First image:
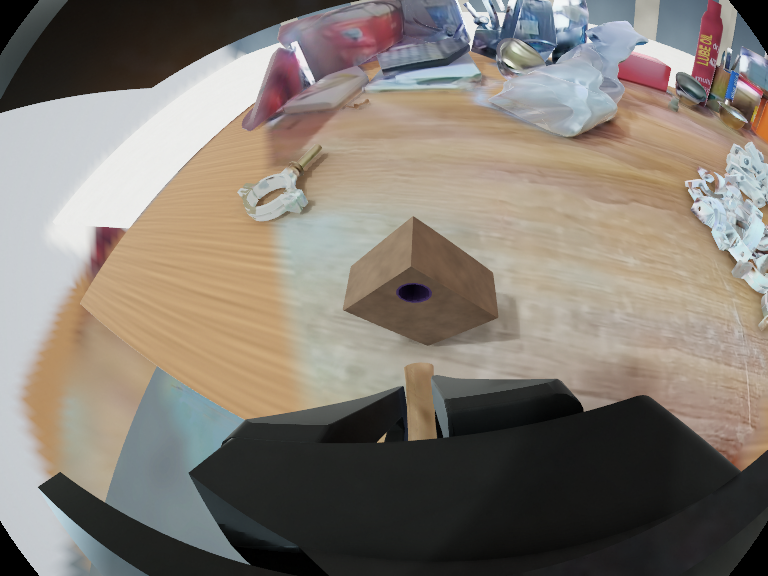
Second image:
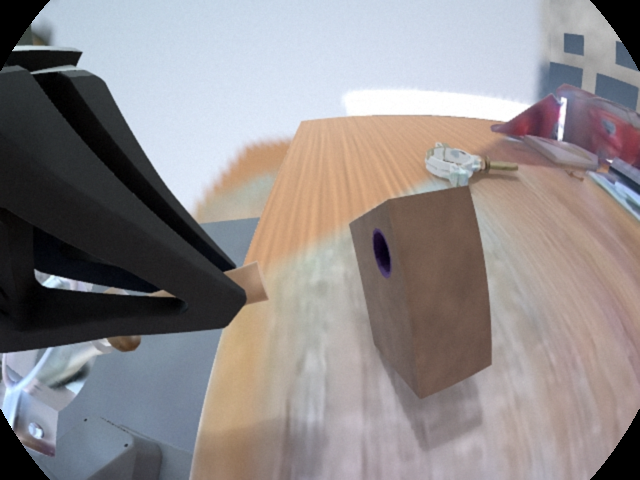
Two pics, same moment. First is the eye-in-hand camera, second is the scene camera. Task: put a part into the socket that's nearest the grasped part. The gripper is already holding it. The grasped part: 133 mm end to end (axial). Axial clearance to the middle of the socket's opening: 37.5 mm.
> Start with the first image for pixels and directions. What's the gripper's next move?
Swing the part's tail end 7 deg to the left, pivoting on its leading end. Move the part 3.5 mm to the left and 4.6 mm away from the viewer. Then push it straight in.
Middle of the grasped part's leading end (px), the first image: (418, 367)
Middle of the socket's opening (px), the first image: (414, 293)
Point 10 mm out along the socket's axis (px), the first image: (413, 312)
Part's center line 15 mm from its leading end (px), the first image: (421, 404)
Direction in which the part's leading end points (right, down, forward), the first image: [-0.02, -0.82, 0.56]
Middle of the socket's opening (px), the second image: (381, 253)
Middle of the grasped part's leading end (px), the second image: (263, 280)
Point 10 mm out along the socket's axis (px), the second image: (352, 260)
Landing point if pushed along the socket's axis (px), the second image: (387, 252)
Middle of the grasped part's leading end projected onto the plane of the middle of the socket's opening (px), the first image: (421, 288)
